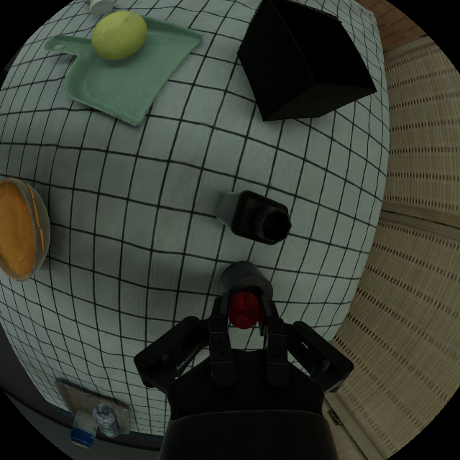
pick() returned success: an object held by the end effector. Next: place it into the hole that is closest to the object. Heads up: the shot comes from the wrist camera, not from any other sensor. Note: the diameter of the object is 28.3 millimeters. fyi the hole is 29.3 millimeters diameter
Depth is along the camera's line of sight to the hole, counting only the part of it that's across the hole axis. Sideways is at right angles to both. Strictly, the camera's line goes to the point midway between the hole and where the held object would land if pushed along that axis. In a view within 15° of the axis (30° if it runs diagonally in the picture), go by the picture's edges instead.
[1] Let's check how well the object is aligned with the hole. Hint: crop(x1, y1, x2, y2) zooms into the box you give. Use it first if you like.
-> crop(190, 260, 290, 360)
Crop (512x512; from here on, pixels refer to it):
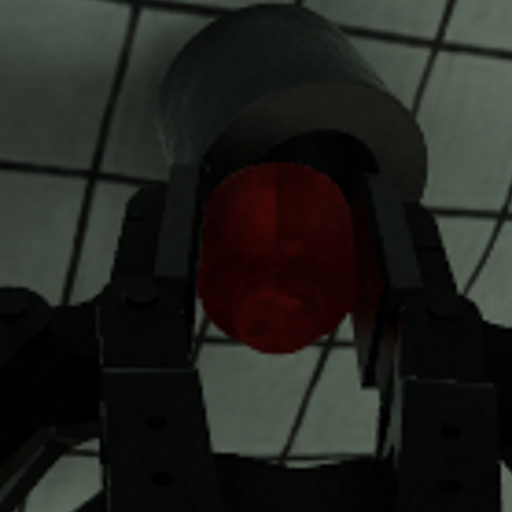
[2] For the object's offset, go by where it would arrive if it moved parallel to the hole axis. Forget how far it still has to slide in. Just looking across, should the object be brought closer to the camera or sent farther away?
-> farther away
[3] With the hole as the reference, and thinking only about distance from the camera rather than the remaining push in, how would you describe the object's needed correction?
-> Further from the camera
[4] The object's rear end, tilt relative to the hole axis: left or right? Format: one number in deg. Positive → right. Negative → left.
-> -14
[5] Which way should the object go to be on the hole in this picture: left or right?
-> right
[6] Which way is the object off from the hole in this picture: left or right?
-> left
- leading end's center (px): (276, 221)
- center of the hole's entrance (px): (312, 192)
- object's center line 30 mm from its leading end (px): (279, 327)
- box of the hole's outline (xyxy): [241, 130, 380, 251]
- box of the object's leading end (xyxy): [201, 160, 349, 276]
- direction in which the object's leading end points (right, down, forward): [0.04, -0.26, 0.96]
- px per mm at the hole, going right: 5.0
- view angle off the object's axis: 37 degrees
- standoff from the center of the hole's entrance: 9.9 mm
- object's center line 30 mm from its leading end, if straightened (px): (322, 316)
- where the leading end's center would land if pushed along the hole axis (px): (263, 194)
